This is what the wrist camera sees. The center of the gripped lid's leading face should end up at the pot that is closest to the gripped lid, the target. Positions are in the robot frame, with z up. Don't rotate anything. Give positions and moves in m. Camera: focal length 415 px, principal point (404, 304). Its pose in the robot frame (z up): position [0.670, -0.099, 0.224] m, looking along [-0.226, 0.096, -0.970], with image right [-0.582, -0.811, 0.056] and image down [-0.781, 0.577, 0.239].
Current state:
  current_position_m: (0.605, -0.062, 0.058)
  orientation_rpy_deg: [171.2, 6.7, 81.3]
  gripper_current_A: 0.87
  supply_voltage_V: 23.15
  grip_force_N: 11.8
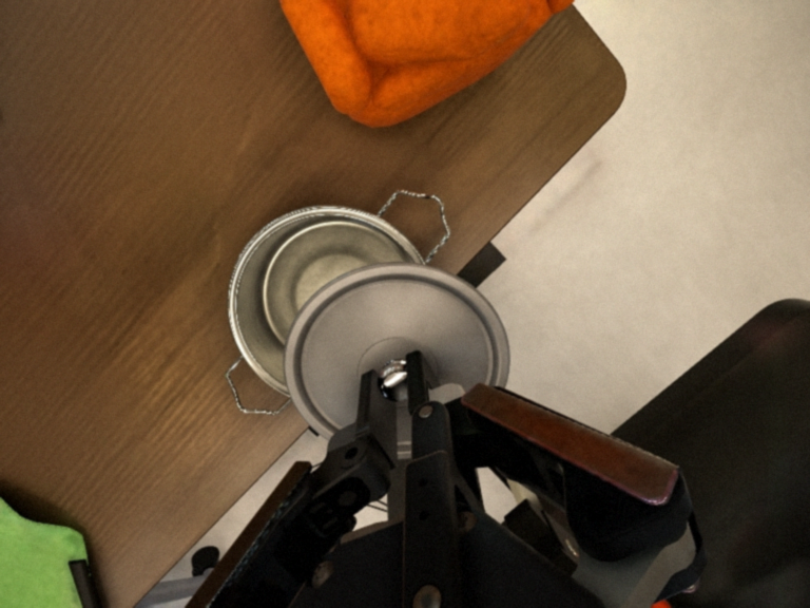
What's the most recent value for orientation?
[171.2, 6.7, 81.3]
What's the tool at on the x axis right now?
0.605
